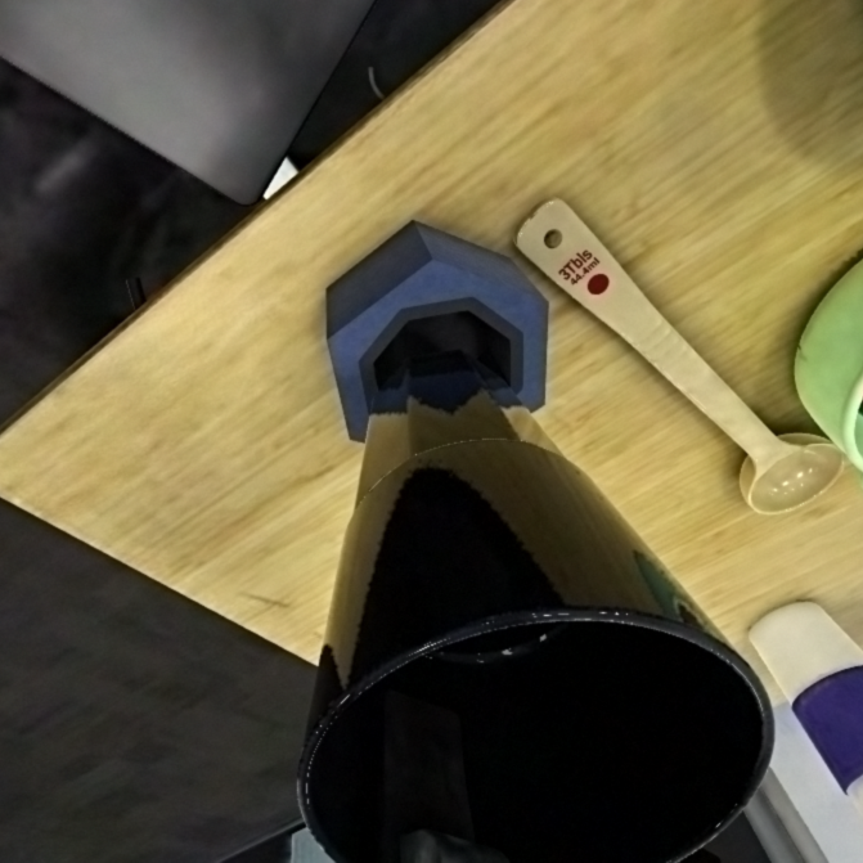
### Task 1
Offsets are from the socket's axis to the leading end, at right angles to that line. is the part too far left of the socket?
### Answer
yes

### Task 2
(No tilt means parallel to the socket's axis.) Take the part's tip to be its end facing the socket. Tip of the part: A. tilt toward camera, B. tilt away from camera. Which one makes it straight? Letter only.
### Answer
A
